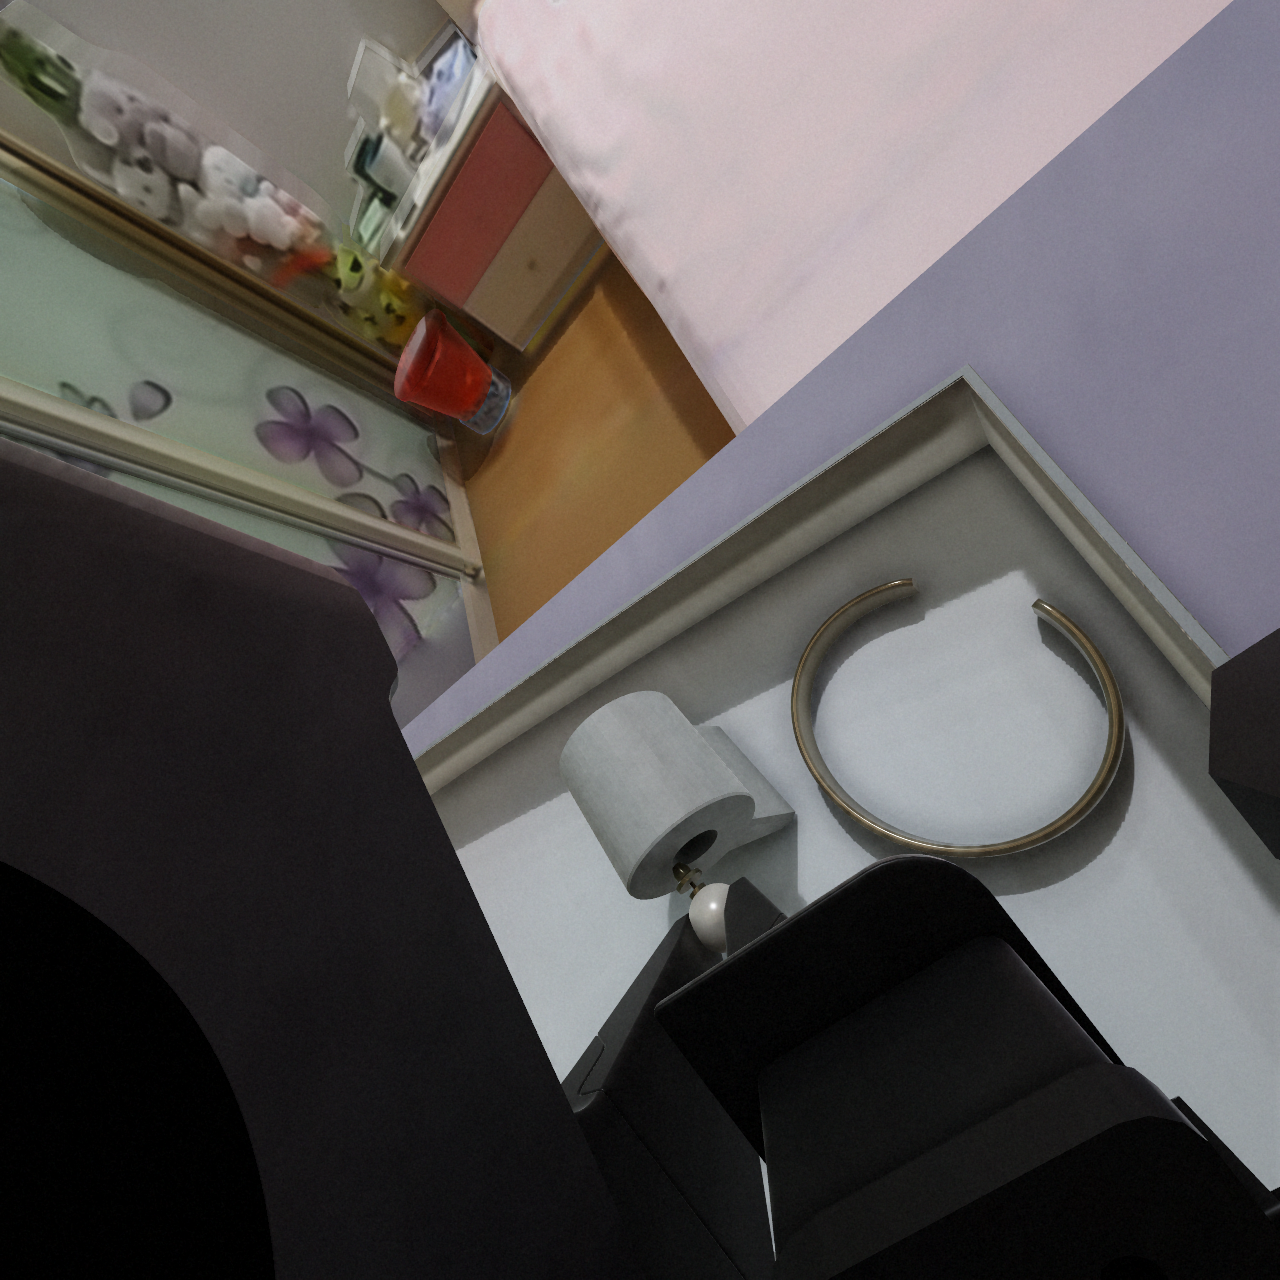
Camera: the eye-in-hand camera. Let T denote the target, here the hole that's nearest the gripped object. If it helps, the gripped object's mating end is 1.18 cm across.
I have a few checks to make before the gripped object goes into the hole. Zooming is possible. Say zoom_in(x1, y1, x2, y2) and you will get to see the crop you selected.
zoom_in(570, 800, 720, 950)
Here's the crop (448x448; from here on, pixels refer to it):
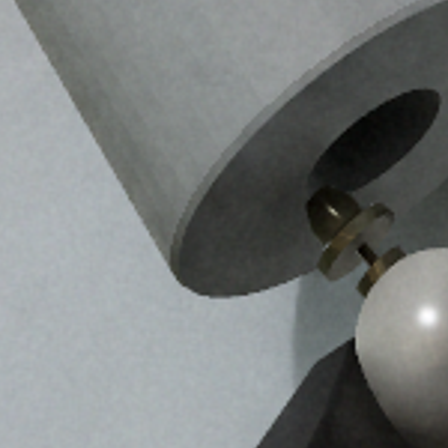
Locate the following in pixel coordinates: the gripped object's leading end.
[315, 194]
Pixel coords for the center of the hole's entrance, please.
[374, 145]
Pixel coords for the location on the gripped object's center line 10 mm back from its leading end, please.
[408, 303]
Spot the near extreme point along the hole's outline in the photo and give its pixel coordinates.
[358, 119]
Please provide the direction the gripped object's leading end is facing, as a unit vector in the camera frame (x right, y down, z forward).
[-0.63, -0.55, 0.56]
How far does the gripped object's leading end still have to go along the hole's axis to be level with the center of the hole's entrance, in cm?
0.1 cm
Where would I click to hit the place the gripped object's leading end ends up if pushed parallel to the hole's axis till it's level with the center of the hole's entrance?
[306, 180]
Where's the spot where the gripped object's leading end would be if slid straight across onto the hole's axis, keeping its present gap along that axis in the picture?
[383, 159]
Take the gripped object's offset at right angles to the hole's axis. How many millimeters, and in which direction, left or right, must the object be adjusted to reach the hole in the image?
6 mm, right
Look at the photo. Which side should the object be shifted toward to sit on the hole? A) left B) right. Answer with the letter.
B
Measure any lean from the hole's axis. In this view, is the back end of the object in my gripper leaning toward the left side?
No
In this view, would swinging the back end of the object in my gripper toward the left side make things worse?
No
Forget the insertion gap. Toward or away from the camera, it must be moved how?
Away from the camera
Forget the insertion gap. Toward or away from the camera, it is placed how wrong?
Too much toward the camera
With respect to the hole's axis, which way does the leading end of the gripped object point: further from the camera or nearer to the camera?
Nearer
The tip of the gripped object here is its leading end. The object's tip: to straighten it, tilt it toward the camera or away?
Away, by 4°.
